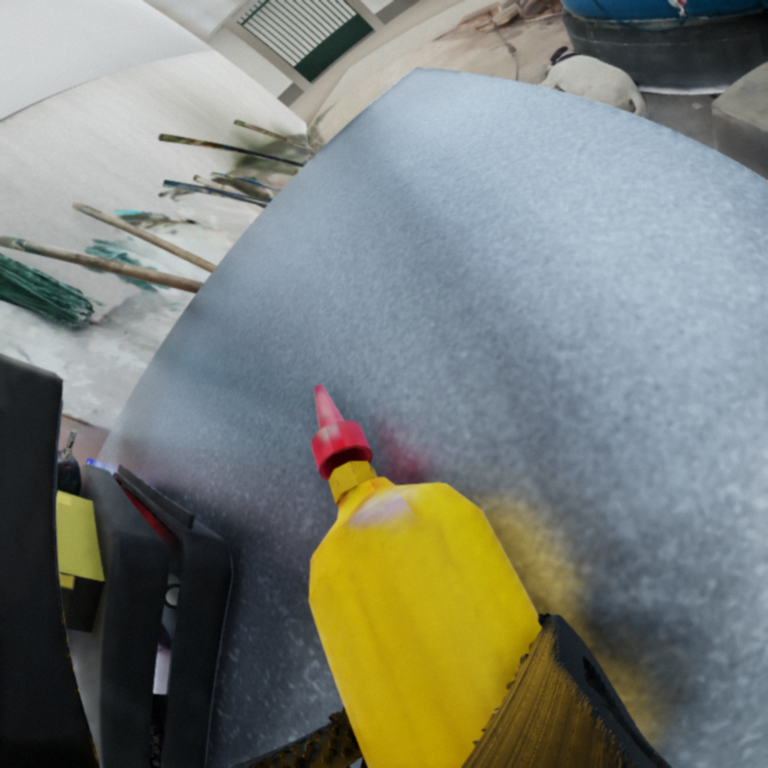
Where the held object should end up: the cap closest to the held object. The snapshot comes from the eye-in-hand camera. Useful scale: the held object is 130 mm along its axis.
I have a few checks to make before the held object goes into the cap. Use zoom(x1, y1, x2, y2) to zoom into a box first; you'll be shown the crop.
zoom(240, 400, 480, 640)
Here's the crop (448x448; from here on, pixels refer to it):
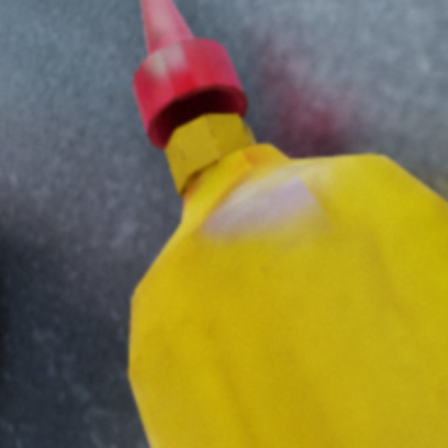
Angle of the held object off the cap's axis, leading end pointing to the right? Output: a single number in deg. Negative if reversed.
1
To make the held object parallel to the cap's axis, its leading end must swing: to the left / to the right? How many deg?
Left, 1 degree
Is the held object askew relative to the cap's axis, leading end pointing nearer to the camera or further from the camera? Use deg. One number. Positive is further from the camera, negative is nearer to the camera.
1
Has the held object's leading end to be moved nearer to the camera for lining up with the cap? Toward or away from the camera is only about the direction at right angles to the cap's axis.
No
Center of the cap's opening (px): [197, 118]
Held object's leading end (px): [207, 139]
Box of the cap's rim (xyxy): [152, 89, 241, 146]
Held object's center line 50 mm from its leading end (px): [311, 412]
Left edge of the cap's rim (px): [153, 134]
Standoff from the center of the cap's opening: 6 mm
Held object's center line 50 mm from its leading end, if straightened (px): [316, 412]
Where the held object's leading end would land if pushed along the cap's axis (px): [198, 112]
